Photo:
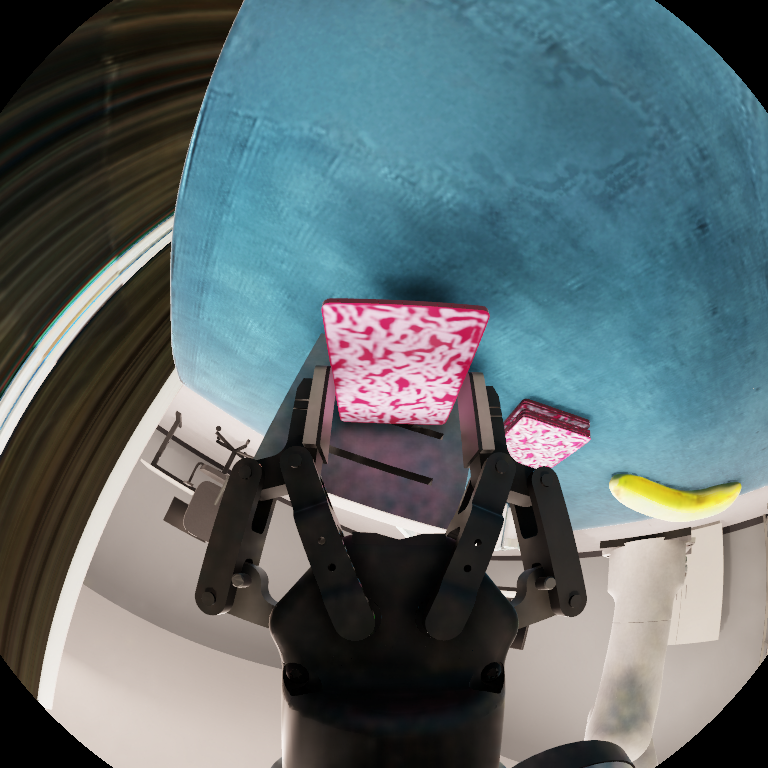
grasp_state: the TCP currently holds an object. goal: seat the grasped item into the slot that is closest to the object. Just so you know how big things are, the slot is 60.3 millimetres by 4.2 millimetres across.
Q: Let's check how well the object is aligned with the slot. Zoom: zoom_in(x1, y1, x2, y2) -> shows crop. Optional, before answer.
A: zoom_in(300, 280, 500, 480)
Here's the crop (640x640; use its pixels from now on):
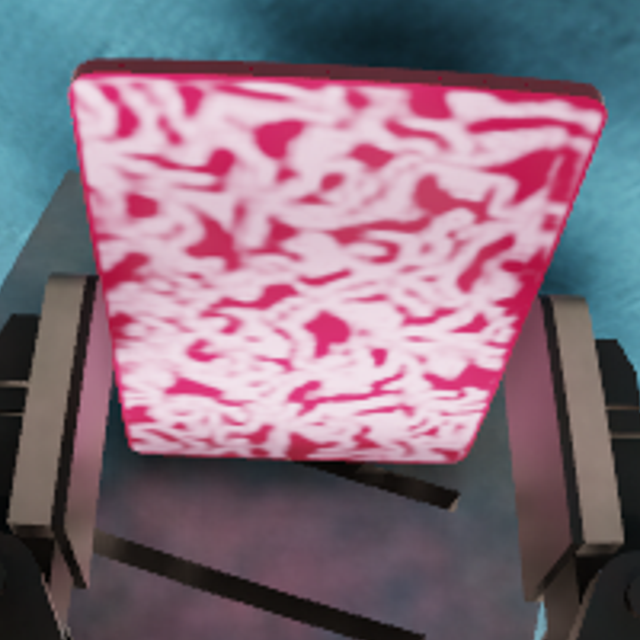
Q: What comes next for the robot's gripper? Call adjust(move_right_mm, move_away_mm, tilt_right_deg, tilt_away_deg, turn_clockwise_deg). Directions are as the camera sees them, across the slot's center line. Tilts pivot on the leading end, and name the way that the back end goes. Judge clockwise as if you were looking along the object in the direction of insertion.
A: adjust(-0.1, 2.8, 4, 2, 16)
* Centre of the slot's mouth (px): (298, 452)
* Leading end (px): (298, 453)
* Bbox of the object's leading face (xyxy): [134, 441, 459, 463]
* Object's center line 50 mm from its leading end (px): (319, 286)
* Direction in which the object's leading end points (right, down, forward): [-0.03, 0.54, 0.84]
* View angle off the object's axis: 26.5°
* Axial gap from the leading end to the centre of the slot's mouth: 4.6 mm
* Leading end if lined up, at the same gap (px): (301, 440)
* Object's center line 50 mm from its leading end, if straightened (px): (348, 283)
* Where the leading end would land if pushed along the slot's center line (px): (294, 465)
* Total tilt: 4.7°
